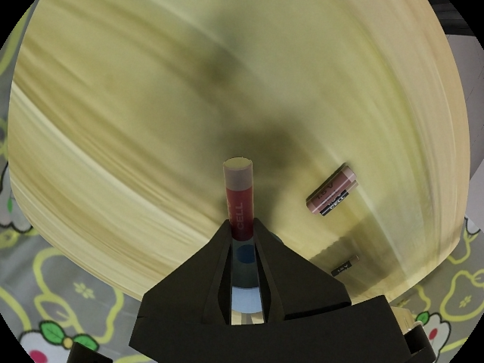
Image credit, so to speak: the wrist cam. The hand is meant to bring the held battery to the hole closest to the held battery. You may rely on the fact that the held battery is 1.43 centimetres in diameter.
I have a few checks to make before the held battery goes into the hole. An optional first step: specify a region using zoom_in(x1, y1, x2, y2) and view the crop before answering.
zoom_in(190, 160, 310, 280)
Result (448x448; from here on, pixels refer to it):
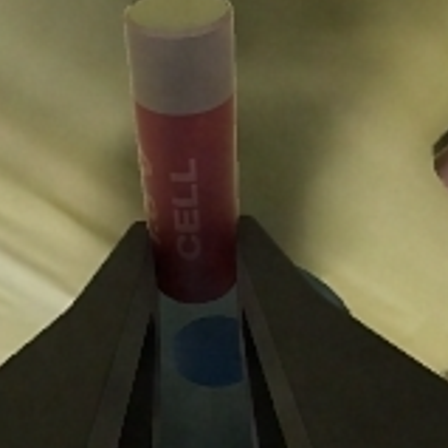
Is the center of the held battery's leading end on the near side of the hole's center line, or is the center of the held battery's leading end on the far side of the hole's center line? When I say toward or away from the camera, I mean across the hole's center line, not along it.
Far side
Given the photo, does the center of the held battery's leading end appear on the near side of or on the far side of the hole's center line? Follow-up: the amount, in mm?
Far side, 3 mm
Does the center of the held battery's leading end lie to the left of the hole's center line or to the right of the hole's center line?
Left
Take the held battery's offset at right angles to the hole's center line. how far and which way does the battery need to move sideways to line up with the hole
3 mm right
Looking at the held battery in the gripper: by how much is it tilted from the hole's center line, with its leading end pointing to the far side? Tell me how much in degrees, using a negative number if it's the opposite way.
0
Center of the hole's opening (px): (216, 350)
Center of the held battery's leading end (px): (196, 279)
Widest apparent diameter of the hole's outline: 92 px
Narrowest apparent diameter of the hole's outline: 72 px
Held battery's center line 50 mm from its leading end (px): (178, 10)
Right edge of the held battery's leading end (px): (237, 276)
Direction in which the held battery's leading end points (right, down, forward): [0.05, 0.85, 0.52]
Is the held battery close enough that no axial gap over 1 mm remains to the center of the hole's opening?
No
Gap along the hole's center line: 17 mm
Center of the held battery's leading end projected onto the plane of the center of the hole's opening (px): (200, 339)
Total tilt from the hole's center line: 0°
